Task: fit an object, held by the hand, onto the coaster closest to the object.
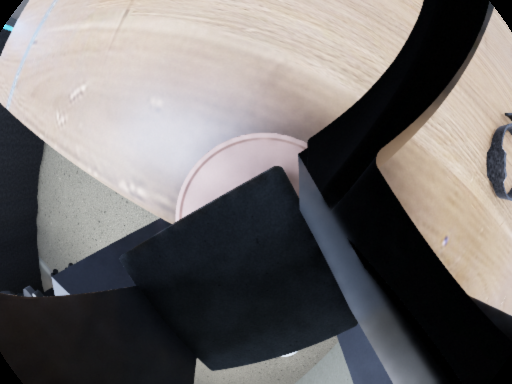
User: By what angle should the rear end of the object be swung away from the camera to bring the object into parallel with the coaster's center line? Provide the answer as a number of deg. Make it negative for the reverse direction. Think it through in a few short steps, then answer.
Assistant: Leading end at (252, 239)
50 mm back along its center line: (236, 300)
If it were straight, that would be at (239, 301)
The difference has a component of 0.1 px closer to the camera
At about 2.79 px/mm, that's 0.1 / 2.79 = 0.0 mm
Its rear end leans asin(0.0 / 50) = 0° that way
Answer: 0

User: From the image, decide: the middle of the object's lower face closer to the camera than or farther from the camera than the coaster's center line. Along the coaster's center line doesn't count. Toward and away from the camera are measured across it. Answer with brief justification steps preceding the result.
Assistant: Leading end at (252, 239), coaster at (263, 228)
Gap along the axis ≈ 4.6 mm
Pushed straight on, it lands at (253, 236)
Its miss has a component of 8.8 px farther from the camera
Scale that way ≈ 1.86 px/mm
Offset = 8.8 / 1.86 = 4.7 mm
Answer: Farther

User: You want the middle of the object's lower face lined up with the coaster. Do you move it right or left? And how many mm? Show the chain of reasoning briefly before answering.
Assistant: Leading end at (252, 239), coaster at (263, 228)
Gap along the axis ≈ 4.6 mm
Pushed straight on, it lands at (253, 236)
Its miss has a component of 9.0 px left
Scale that way ≈ 1.97 px/mm
Offset = 9.0 / 1.97 = 4.6 mm
Answer: Right, 4.6 mm
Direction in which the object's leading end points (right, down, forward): [0.07, -0.12, 0.99]
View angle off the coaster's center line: 17°
